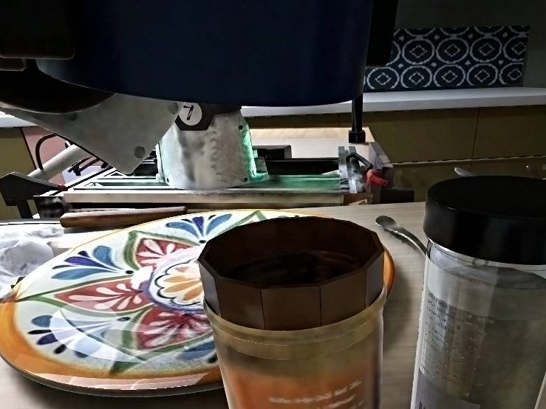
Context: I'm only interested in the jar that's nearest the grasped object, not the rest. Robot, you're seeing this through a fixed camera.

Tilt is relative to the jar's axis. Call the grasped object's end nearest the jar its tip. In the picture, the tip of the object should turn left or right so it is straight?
right

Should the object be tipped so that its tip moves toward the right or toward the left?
Its tip should move toward the right.

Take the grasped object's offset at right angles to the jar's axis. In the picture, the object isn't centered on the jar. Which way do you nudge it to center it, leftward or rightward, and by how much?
Rightward, 11 mm

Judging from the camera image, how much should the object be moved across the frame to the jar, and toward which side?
11 mm toward the right

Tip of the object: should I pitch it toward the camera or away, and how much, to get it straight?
Toward, 7°

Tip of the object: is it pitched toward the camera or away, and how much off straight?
Away, 7°

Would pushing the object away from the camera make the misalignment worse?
No

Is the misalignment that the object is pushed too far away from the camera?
No
